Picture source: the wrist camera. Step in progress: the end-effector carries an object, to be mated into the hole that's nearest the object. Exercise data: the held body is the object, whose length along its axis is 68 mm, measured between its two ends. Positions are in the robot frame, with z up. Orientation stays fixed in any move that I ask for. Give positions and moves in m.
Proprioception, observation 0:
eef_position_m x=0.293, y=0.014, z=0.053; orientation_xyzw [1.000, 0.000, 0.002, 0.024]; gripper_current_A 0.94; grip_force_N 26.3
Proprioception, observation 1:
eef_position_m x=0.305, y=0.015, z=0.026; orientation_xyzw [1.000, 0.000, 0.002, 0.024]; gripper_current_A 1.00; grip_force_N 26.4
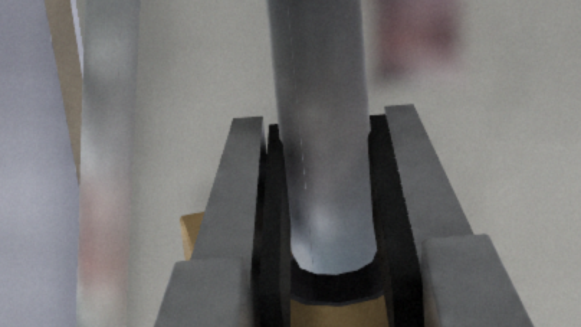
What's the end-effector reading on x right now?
0.305
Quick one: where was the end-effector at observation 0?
x=0.293, y=0.014, z=0.053
